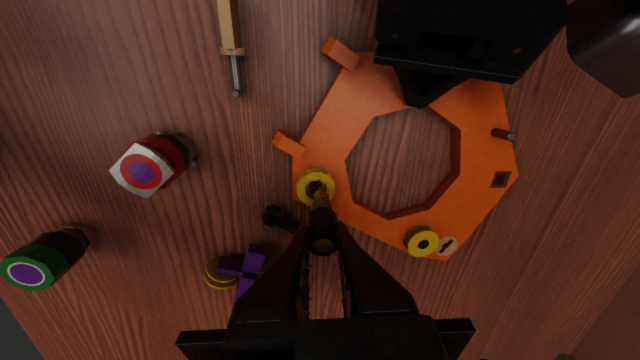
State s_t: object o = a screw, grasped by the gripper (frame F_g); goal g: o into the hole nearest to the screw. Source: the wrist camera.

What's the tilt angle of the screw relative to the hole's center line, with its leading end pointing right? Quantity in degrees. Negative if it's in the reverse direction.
+6.8
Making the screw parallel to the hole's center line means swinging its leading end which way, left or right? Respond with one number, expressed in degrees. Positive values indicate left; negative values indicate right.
+6.8
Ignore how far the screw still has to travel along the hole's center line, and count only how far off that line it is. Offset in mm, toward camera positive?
2.1 mm
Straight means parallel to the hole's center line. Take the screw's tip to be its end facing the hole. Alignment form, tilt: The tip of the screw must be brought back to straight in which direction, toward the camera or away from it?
The tip must be brought back 10.1° away from the camera.
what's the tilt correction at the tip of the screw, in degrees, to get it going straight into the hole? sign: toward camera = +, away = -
-10.1°
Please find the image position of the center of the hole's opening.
(316, 190)
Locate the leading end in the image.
(321, 193)
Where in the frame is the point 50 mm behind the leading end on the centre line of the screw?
(322, 241)
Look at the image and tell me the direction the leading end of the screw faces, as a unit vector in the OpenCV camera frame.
[-0.02, -0.58, 0.82]
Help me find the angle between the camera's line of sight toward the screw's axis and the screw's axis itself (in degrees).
38.5°
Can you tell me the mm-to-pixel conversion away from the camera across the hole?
1.0
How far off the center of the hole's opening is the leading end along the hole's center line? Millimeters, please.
12.7 mm
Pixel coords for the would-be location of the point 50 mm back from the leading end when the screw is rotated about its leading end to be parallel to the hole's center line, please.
(329, 230)
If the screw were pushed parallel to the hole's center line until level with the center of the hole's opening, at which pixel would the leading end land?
(319, 187)
